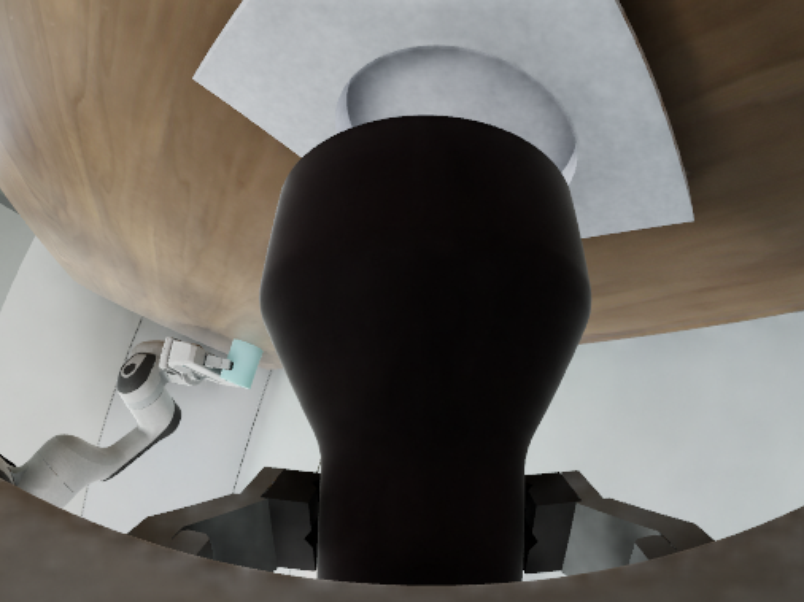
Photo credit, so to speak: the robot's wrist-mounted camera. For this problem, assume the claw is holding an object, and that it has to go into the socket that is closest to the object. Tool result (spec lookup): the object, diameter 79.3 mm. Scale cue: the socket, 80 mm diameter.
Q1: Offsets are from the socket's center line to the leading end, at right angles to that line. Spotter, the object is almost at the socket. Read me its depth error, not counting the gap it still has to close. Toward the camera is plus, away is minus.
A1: +3 mm

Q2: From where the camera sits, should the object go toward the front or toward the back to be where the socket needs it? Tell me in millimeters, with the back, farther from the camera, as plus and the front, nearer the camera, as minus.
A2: +3 mm

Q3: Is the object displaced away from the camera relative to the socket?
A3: No

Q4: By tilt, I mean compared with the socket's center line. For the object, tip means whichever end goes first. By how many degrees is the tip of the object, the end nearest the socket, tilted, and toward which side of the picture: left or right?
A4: 13° to the left

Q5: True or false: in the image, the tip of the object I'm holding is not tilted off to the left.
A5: False

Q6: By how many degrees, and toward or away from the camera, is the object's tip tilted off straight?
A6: 3 degrees, away from the camera.

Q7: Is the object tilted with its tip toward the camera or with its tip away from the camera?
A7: It's tilted 3° with its tip away from the camera.

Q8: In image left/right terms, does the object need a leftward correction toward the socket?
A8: No

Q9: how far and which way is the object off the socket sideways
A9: 1 mm left
